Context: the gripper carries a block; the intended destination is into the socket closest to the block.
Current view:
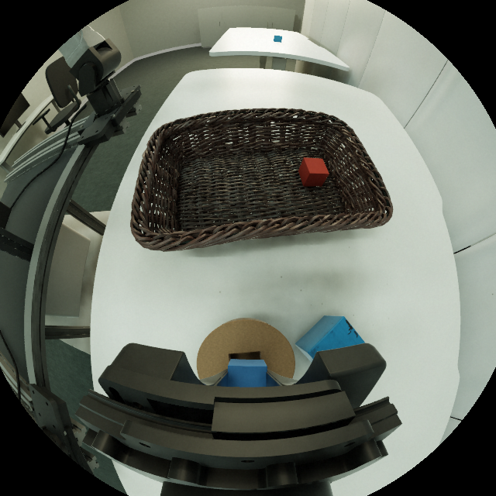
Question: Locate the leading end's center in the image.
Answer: (246, 374)
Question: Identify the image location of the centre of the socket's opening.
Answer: (245, 367)
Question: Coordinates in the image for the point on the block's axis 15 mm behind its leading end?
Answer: (246, 379)
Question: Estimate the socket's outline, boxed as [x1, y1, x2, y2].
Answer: [228, 351, 263, 382]
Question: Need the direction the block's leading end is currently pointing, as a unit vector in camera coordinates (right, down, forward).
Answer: [-0.02, 0.39, 0.92]
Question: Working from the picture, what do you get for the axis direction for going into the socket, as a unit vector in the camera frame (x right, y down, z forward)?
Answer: [-0.02, 0.31, 0.95]
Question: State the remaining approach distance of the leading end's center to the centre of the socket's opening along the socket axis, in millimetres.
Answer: Can't tell exactly at this size: about 7 to 27 mm. A closer look would settle it.
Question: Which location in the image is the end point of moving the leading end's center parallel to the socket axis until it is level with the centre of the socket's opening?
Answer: (246, 370)
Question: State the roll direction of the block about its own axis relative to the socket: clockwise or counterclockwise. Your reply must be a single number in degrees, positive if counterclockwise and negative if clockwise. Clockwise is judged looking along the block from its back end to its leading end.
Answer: -7
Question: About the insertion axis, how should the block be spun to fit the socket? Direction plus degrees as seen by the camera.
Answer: CCW 7°
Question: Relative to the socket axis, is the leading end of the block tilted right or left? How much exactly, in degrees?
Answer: 0 deg
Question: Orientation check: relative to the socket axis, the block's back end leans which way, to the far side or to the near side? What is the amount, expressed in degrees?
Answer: 5 deg to the near side
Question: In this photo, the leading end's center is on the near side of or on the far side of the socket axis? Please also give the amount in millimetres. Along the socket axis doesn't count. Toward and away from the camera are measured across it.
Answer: 3.2 mm to the far side
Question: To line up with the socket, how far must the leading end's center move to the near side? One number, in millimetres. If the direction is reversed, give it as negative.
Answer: +3.2
